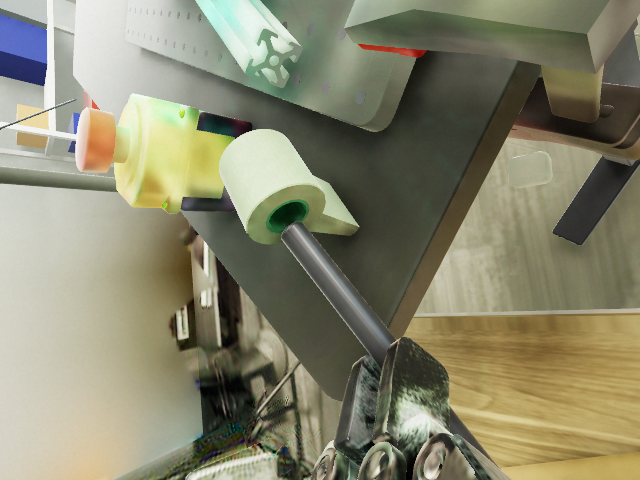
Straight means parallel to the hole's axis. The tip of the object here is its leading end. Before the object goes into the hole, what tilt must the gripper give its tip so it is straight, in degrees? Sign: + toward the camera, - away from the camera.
-13.3°
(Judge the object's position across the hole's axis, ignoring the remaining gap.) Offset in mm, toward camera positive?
-4.2 mm
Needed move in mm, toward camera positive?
4.2 mm
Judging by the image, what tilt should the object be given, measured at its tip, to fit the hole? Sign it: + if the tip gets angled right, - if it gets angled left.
8.5°
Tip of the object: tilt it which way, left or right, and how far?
8.5° to the right
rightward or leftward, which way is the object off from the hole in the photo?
leftward
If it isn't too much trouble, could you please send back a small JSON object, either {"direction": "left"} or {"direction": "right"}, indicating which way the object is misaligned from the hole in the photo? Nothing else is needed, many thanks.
{"direction": "left"}
